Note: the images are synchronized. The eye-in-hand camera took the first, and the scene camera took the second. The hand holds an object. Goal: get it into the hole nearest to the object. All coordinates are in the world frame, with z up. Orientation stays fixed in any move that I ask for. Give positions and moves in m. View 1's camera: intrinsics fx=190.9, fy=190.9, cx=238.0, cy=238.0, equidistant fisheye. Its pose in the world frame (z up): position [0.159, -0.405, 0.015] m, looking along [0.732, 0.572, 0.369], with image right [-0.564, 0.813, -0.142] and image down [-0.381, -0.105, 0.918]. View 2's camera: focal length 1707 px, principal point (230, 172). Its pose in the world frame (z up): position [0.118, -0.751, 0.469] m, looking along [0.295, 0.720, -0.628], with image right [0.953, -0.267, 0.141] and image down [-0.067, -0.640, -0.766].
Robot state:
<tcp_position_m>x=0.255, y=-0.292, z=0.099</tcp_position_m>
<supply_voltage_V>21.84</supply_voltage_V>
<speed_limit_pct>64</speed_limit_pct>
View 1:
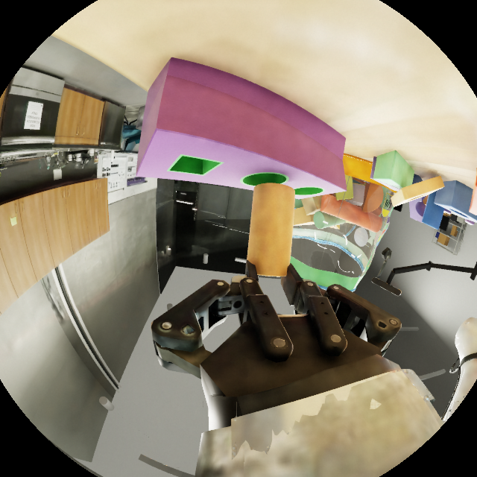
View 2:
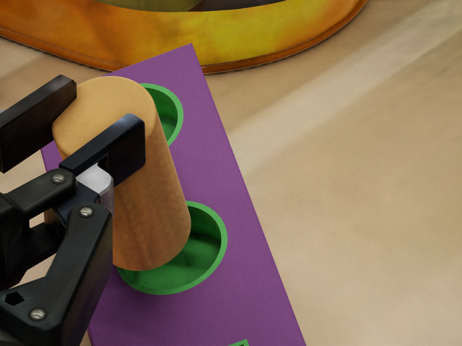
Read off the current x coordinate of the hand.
0.255 m

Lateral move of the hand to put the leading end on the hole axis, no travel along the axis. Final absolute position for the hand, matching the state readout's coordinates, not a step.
x=0.262, y=-0.297, z=0.102

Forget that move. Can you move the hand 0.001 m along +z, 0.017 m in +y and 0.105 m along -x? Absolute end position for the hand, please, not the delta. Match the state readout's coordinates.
x=0.150, y=-0.275, z=0.100
